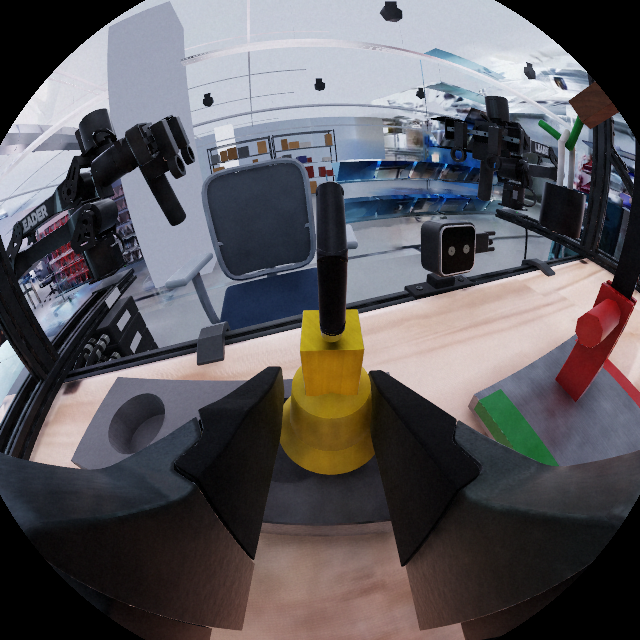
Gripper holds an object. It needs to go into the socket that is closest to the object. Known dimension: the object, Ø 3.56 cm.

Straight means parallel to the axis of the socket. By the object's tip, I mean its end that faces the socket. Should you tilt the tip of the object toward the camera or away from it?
toward

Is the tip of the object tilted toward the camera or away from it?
away

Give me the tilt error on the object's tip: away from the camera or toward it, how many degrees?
Away from the camera, 6.6°

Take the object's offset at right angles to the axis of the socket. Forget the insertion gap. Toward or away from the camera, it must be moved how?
Away from the camera

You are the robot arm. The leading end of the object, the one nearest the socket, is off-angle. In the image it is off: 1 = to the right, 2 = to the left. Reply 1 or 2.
2

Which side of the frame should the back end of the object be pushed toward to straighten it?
Left

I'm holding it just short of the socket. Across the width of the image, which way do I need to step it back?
To the left.
